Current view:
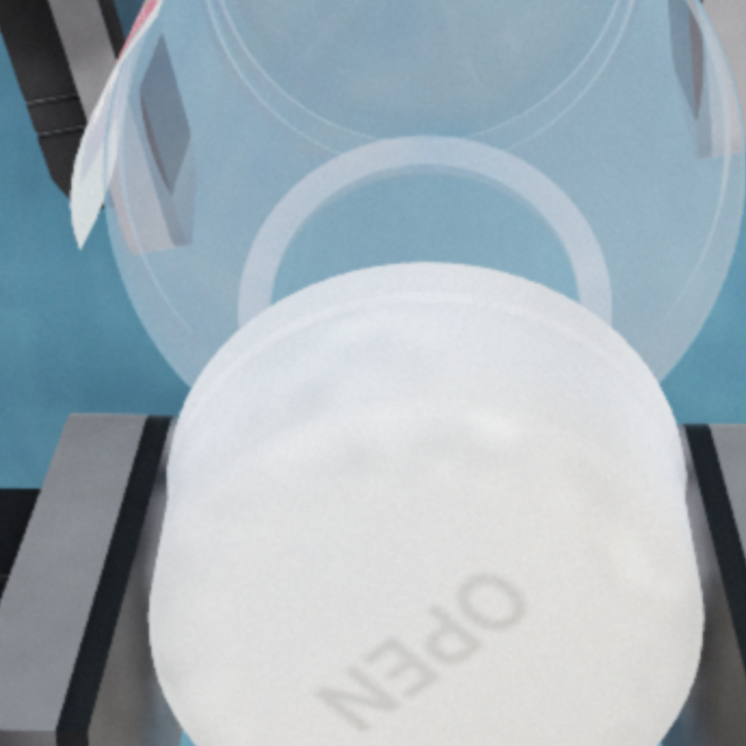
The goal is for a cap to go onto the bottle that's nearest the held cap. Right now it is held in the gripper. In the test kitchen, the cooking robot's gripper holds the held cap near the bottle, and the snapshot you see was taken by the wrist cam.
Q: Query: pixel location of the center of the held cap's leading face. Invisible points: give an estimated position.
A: x=425, y=491
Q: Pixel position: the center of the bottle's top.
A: x=423, y=323
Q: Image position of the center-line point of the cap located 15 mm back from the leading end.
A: x=425, y=633
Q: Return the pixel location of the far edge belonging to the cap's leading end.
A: x=425, y=689
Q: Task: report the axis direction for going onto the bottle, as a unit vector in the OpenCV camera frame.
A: [0.03, -0.50, 0.86]
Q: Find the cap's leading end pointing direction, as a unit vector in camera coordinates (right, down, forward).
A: [0.03, -0.60, 0.80]
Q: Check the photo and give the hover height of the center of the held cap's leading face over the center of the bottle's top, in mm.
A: 35.0 mm
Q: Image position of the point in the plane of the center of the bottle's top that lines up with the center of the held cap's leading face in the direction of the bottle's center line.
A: x=424, y=291
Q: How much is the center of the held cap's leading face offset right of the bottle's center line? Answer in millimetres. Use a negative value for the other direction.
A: +0.1
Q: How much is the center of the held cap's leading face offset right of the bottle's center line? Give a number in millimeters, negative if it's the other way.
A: +0.1
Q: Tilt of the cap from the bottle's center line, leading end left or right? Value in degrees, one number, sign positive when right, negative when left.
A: +0.1
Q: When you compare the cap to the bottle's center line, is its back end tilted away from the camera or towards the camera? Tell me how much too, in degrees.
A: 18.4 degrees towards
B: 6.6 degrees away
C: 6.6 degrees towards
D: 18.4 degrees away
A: B
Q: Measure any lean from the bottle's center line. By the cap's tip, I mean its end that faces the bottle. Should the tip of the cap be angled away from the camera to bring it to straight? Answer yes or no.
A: yes
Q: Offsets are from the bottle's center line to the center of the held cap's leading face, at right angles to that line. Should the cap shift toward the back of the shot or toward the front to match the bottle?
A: Toward the back
